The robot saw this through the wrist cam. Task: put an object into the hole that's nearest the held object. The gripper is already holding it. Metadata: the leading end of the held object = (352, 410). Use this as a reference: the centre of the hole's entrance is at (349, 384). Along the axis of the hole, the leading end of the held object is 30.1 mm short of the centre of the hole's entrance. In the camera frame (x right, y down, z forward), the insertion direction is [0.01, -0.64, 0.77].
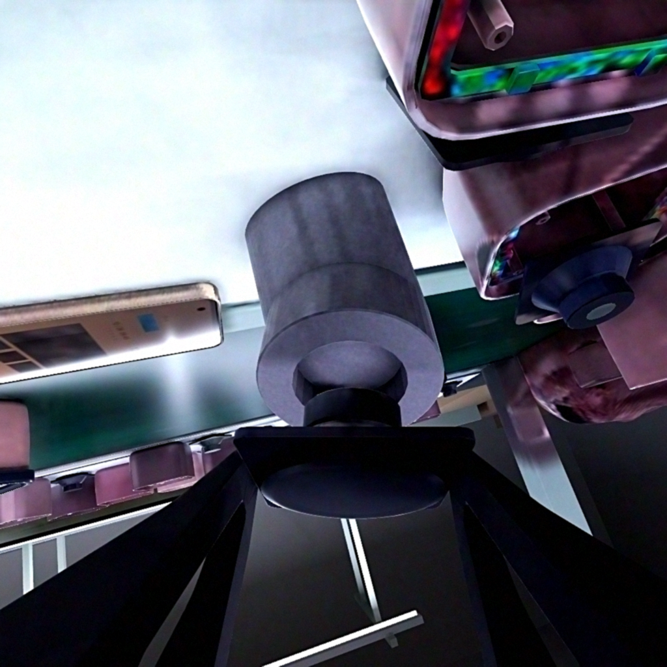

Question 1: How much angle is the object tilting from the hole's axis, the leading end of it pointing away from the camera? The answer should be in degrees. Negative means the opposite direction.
-12.0
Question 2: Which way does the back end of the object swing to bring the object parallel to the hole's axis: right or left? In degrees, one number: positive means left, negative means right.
-1.0
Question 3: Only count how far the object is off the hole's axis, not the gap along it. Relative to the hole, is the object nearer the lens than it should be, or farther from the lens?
Nearer
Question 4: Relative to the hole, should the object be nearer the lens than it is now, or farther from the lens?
Farther
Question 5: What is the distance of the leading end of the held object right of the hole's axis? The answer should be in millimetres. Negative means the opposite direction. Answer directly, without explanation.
0.5
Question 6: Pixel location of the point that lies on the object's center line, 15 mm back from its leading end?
(352, 461)
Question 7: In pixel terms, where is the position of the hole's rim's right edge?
(408, 382)
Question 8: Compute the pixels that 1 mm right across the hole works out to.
2.6
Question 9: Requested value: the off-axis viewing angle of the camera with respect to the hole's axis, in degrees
46.8
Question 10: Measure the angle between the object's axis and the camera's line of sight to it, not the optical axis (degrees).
62.4
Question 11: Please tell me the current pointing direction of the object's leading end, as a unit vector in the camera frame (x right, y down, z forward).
[0.02, -0.79, 0.62]
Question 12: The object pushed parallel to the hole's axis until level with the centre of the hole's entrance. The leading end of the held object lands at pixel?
(349, 342)
